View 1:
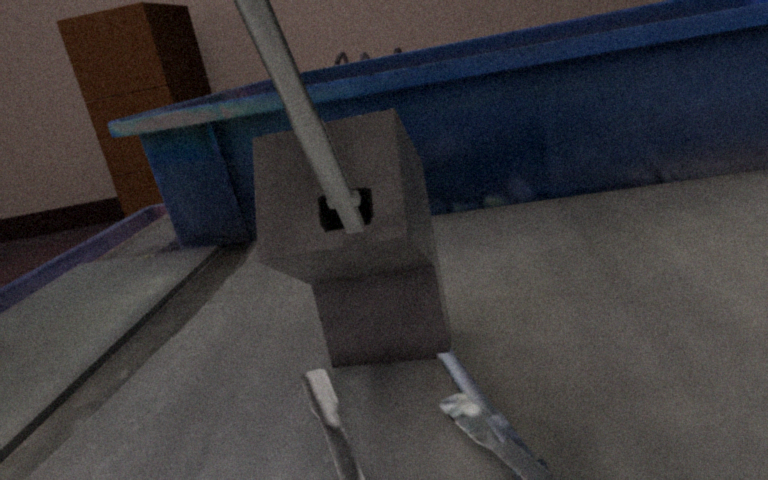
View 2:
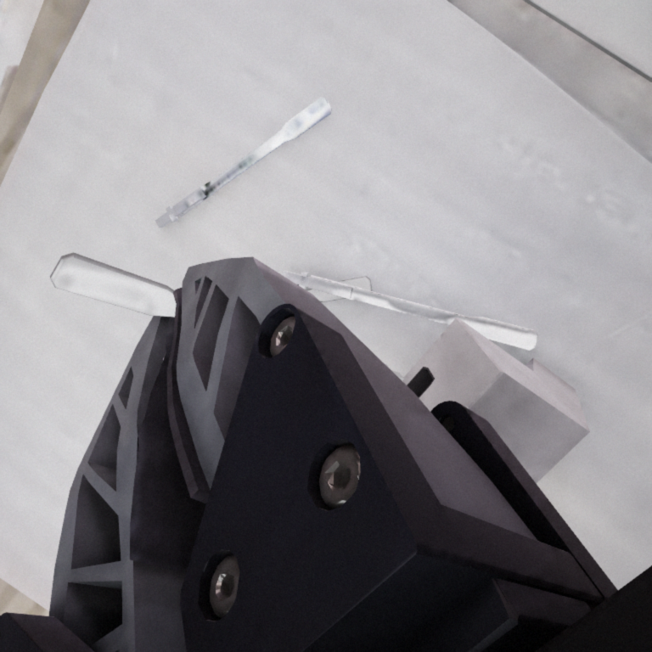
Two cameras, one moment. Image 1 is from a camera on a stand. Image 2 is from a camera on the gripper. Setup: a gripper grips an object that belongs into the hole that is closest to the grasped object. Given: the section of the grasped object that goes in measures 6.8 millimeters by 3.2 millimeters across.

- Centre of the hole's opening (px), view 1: (345, 209)
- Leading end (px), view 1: (355, 228)
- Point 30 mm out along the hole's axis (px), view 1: (296, 165)
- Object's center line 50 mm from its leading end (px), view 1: (271, 38)
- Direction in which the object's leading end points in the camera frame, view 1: [0.24, 0.60, 0.77]
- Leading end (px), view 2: (397, 380)
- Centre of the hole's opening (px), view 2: (416, 387)
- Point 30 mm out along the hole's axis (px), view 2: (338, 339)
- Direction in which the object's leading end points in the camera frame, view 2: [0.68, 0.26, 0.69]
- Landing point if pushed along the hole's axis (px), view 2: (404, 384)
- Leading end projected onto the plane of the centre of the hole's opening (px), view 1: (359, 231)
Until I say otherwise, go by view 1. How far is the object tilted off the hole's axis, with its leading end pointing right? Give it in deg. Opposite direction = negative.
1
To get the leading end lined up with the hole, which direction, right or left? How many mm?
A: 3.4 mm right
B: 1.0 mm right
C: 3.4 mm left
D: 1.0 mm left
C
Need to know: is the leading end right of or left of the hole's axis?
Right
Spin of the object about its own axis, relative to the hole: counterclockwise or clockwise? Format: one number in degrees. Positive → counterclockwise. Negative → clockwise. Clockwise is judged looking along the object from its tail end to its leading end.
-2
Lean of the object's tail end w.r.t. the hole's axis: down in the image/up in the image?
Up
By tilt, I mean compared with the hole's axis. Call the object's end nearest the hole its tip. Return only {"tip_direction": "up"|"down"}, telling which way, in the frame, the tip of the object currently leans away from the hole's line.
{"tip_direction": "down"}
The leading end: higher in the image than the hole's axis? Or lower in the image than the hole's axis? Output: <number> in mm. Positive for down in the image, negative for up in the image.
5.5
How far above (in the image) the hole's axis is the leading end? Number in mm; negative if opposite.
-5.5
